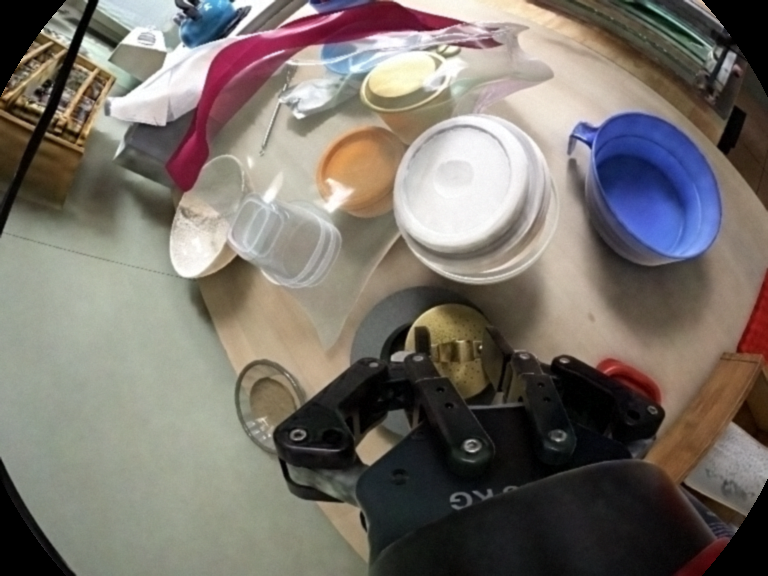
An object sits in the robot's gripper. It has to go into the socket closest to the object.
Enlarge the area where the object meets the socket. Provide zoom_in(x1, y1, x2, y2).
zoom_in(310, 210, 590, 490)
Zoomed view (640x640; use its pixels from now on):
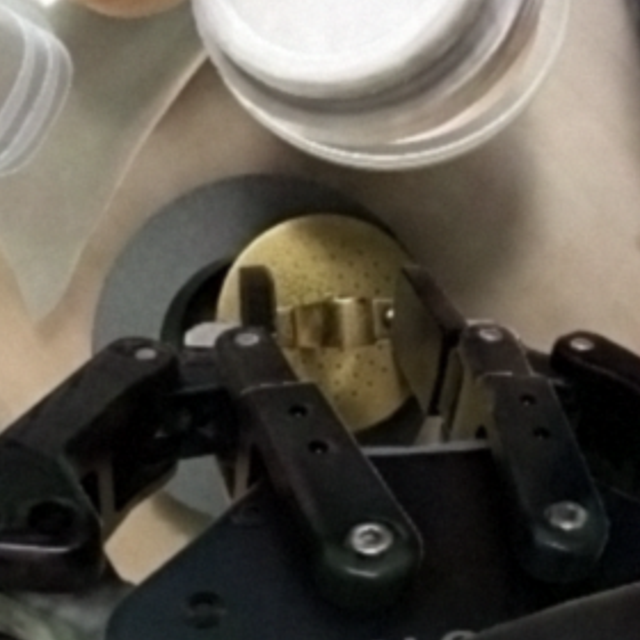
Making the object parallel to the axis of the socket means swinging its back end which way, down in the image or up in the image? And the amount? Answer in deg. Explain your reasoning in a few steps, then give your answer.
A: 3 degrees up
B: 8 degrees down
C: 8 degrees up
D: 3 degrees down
Leading end at (327, 325)
30 mm back along its center line: (352, 313)
If it were straight, that would be at (306, 334)
The difference has a component of 19.5 px up in the image
At about 4.55 px/mm, that's 19.5 / 4.55 = 4.3 mm
Its back end leans asin(4.3 / 30) = 8° that way, so its leading end points down in the image
Answer: B
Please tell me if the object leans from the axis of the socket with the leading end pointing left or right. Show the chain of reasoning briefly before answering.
Leading end at (327, 325)
30 mm back along its center line: (352, 313)
If it were straight, that would be at (306, 334)
The difference has a component of 44.9 px right
At about 4.5 px/mm, that's 44.9 / 4.5 = 10.0 mm
Its back end leans asin(10.0 / 30) = 19° that way, so its leading end points left
Answer: left
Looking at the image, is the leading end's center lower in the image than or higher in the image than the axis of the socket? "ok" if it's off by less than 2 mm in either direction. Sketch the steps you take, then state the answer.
Leading end at (327, 325), socket at (253, 354)
Gap along the axis ≈ 16.1 mm
Pushed straight in, it lands at (335, 321)
Its miss has a component of 32.8 px up in the image
Scale that way ≈ 3.43 px/mm
Offset = 32.8 / 3.43 = 9.6 mm
Answer: higher
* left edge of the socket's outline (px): (158, 351)
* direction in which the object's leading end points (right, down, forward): [0.04, 0.30, 0.95]
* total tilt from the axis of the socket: 21 degrees
